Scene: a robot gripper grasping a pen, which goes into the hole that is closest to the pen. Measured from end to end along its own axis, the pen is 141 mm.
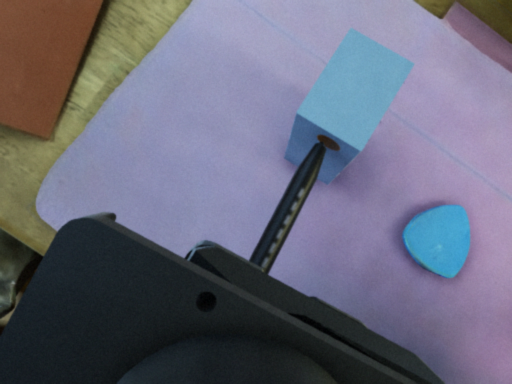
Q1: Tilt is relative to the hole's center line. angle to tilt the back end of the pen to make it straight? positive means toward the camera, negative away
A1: +3°

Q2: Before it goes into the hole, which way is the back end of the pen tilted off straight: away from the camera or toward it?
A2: The back end is tilted 3° away from the camera.

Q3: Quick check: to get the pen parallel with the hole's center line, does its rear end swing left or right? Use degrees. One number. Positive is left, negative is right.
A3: 5

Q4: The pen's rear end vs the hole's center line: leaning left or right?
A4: Right

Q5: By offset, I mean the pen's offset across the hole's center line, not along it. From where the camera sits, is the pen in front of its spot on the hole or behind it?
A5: in front

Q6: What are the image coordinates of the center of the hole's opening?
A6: [328, 142]

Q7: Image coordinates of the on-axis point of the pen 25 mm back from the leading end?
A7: [298, 189]

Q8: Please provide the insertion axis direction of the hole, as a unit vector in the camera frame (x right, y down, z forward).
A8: [0.53, -0.83, 0.14]

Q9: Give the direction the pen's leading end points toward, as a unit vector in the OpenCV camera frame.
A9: [0.46, -0.88, 0.09]

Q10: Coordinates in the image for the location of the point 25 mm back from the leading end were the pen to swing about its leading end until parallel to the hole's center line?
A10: [295, 186]

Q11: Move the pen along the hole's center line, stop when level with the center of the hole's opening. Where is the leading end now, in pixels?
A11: [324, 138]
